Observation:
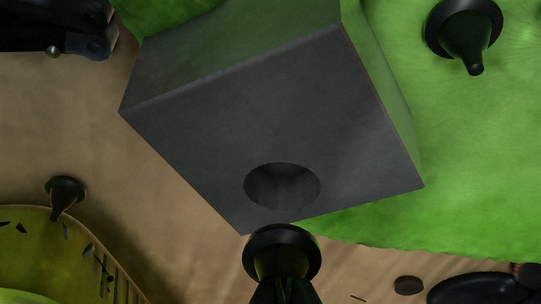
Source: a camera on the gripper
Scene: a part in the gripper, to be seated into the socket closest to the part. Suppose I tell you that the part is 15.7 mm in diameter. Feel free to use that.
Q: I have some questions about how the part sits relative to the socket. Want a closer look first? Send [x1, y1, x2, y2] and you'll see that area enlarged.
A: [150, 74, 380, 304]
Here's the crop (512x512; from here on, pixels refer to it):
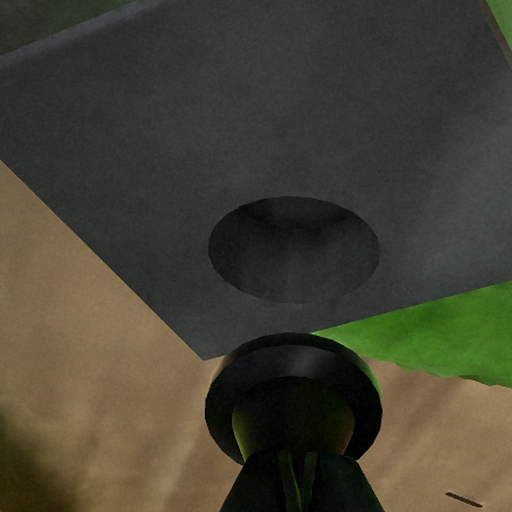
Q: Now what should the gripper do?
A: Tilt the part's rear end 17 deg away from the camera, pivoting on its leading end. Shift the part 1 mm away from the camera. Then guide it straight in.
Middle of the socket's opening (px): (293, 252)
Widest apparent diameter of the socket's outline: 173 px
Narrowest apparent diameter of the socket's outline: 107 px
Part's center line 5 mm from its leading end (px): (292, 432)
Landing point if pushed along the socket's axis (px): (299, 248)
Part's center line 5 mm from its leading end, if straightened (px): (291, 443)
